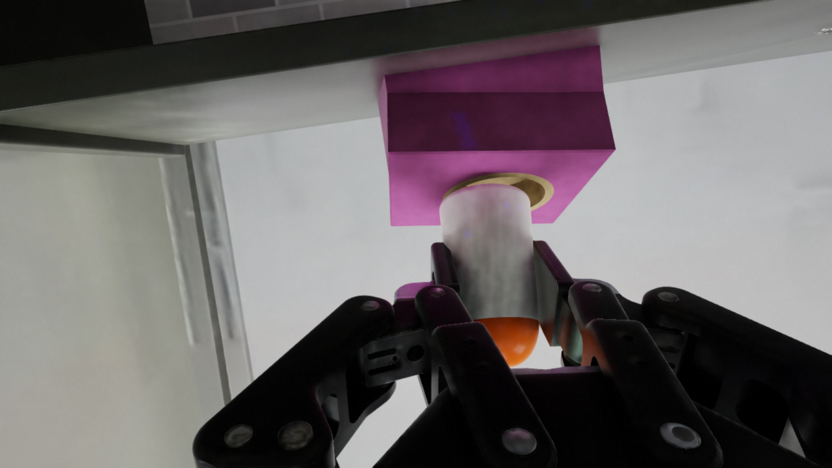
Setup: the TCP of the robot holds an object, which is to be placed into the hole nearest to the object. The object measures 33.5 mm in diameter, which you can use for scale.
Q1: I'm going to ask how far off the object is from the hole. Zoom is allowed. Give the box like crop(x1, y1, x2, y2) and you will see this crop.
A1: crop(350, 90, 610, 350)
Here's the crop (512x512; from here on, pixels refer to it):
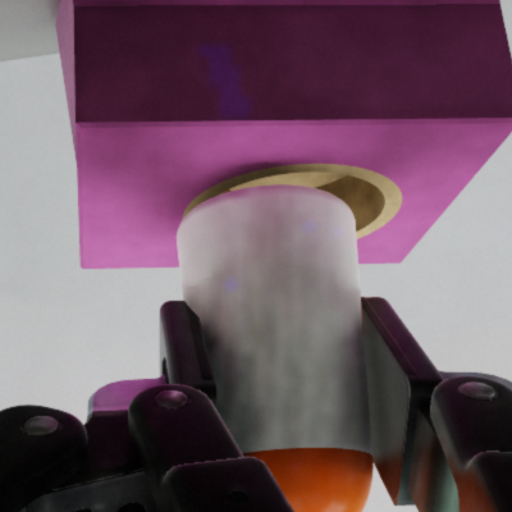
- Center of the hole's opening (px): (290, 214)
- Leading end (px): (263, 219)
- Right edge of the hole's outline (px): (384, 204)
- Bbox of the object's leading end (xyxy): [179, 179, 350, 252]
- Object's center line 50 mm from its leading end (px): (288, 484)
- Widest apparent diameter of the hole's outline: 186 px
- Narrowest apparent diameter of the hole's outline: 75 px
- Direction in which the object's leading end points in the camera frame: [-0.03, -0.93, 0.36]
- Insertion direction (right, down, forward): [-0.03, -0.94, 0.35]
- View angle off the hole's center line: 66.1°
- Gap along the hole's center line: 4 mm
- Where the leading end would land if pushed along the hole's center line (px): (261, 200)

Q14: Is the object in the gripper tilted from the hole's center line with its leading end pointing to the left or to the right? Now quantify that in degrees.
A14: 0.0°

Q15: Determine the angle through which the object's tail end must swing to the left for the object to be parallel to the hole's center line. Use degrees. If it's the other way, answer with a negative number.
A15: 0.0

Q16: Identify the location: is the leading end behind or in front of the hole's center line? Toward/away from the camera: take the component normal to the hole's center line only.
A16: In front

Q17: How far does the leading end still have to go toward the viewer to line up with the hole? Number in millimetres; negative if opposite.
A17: -8

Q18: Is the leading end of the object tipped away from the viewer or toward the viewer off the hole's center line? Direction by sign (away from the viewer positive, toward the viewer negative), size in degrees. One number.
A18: 0.6

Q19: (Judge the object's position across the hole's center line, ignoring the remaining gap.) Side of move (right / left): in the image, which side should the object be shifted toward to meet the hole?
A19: Right

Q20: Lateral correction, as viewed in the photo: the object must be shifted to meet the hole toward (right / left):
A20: Right
